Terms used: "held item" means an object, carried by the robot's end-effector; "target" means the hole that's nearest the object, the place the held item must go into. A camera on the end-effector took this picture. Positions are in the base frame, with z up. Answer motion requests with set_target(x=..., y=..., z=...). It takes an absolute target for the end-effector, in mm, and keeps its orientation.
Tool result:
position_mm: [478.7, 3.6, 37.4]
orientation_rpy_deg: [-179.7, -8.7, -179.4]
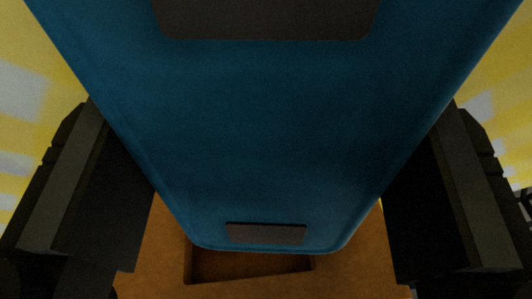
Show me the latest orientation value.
[-179.7, -8.7, -179.4]
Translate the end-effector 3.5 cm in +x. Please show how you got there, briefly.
Now at [478.7, 3.6, 37.4]
Move by [35.0, 0.0, 0.0]
x: 478.7 + 35.0 = 513.7
y: 3.6 + 0.0 = 3.6
z: 37.4 + 0.0 = 37.4
So: set_target(x=513.7, y=3.6, z=37.4)
